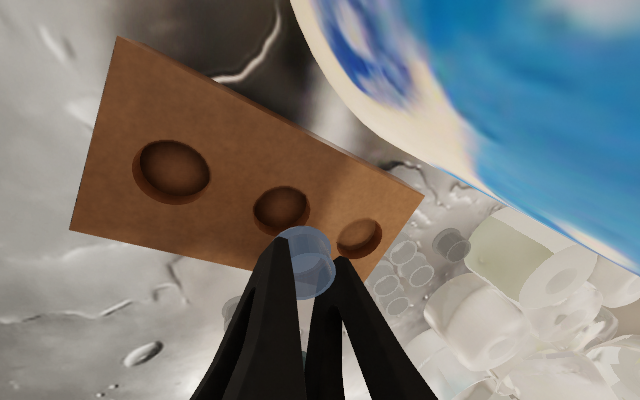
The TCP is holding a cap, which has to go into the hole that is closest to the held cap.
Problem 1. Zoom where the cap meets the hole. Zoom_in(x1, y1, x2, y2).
zoom_in(210, 160, 360, 310)
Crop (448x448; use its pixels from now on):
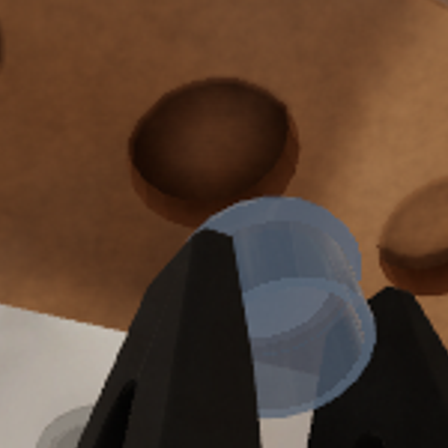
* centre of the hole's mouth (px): [216, 156]
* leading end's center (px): [266, 274]
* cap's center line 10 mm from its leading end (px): [282, 331]
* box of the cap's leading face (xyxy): [168, 192, 358, 348]
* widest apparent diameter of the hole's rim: 174 px
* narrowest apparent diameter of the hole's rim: 148 px
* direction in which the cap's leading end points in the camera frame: [-0.25, -0.44, 0.87]
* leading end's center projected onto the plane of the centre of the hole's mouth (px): [233, 171]

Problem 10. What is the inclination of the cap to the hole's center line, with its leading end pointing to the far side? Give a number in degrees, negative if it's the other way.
0

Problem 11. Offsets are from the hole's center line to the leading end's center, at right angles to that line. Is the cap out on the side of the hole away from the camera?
Yes

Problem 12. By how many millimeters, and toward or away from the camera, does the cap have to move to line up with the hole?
3.2 mm toward the camera.
